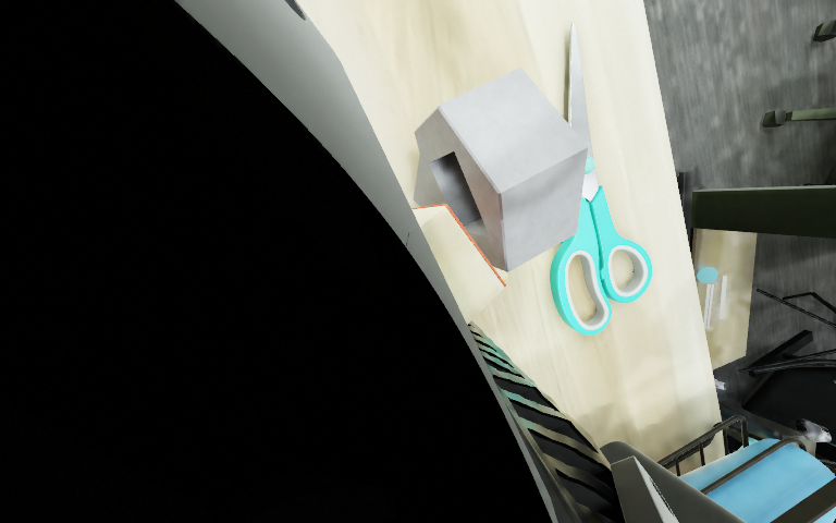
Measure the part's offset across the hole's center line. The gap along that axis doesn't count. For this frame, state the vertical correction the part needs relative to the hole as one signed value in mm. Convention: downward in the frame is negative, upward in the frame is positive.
+13.7 mm
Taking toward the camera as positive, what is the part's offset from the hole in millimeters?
22.9 mm
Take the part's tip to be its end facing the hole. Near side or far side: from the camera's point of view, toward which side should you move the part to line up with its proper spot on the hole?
Far side
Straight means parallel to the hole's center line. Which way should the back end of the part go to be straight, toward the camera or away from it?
Away from the camera, by 3°.
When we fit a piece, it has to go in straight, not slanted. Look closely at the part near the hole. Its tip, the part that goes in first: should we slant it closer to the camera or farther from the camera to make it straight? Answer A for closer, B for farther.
A
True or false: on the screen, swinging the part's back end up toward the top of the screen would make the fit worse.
False
